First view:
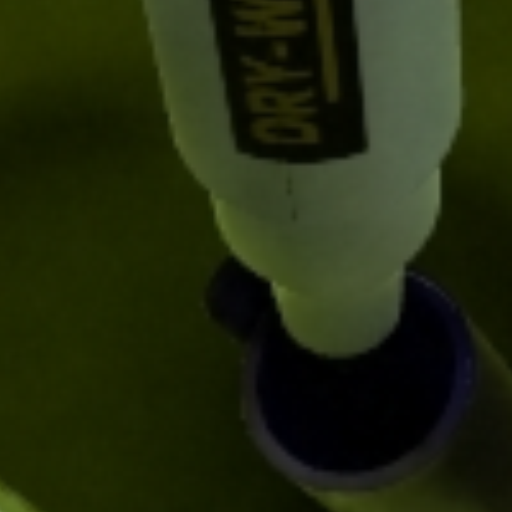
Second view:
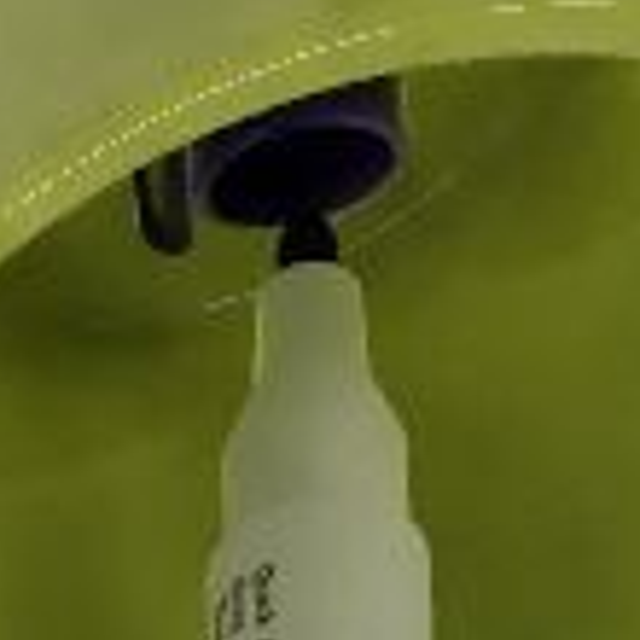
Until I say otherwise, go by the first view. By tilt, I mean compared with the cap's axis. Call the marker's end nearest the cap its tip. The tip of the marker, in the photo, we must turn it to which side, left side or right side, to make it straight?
right
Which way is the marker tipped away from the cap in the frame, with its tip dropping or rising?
dropping
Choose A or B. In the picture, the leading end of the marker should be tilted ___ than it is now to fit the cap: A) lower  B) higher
B
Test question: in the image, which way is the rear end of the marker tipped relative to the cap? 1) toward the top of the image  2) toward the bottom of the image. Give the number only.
1
